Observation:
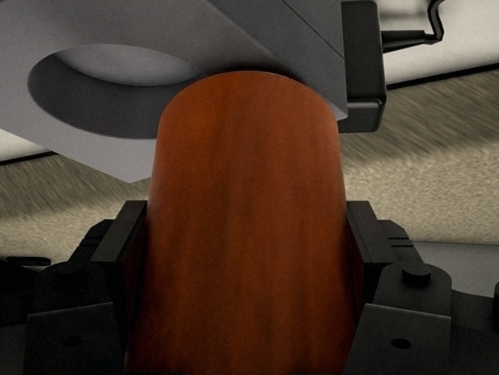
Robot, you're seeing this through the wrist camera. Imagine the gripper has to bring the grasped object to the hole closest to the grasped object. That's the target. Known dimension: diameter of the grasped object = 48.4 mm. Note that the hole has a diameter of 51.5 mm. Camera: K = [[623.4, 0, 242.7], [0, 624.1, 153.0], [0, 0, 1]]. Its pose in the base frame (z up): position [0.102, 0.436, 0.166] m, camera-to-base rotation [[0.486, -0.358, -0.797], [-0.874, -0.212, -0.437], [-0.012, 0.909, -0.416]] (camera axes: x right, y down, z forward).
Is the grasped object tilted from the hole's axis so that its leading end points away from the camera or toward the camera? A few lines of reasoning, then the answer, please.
If it were straight, the grasped object would be seen about 64° from end-on
It's seen about 47° from end-on
Its rear end leans 64 - 47 = 17° toward the camera, so its leading end points away from the camera
Answer: away
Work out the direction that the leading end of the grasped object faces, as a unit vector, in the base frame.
[-0.25, -0.14, -0.96]
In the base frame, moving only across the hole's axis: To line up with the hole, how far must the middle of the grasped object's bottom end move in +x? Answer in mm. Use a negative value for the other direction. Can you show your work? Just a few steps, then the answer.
Move right ≈ -34.0 mm, along [0.39, -0.92, 0.00]
Move away from the camera ≈ 3.9 mm, along [-0.92, -0.39, 0.00]
x: -34.0 × 0.39 + 3.9 × -0.92 = -16.8 mm
Answer: -16.8
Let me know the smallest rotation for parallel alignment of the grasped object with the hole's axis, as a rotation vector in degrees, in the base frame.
[8, -15, 0]
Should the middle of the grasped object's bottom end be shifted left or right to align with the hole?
left
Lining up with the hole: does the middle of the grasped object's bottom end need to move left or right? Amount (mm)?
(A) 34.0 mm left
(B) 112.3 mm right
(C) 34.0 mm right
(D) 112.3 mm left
A
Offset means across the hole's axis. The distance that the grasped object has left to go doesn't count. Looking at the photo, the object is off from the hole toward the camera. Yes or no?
Yes
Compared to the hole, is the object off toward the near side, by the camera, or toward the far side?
Toward the near side, 3.9 mm.
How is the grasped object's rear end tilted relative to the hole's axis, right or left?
left
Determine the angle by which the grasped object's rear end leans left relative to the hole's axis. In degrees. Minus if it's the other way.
2
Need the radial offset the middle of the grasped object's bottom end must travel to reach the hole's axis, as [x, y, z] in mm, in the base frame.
[-16.8, 29.9, 0.0]
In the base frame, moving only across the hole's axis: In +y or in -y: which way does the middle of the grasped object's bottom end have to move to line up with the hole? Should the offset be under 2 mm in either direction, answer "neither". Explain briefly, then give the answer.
Move right ≈ -34.0 mm, along [0.39, -0.92, 0.00]
Move away from the camera ≈ 3.9 mm, along [-0.92, -0.39, 0.00]
y: -34.0 × -0.92 + 3.9 × -0.39 = 29.8 mm
Answer: +y
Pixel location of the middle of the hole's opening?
[125, 99]
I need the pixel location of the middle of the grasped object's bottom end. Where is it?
[248, 136]
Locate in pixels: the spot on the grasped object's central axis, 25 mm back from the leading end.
[246, 211]
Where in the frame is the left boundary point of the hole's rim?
[28, 92]
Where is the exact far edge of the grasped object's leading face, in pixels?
[238, 191]
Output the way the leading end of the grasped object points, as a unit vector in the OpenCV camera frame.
[0.02, -0.75, 0.66]
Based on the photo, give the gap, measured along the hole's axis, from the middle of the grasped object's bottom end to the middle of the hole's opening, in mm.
11.4
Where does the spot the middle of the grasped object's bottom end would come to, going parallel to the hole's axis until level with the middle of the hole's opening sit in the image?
[248, 100]
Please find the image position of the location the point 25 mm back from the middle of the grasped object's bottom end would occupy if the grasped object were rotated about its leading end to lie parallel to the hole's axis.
[247, 225]
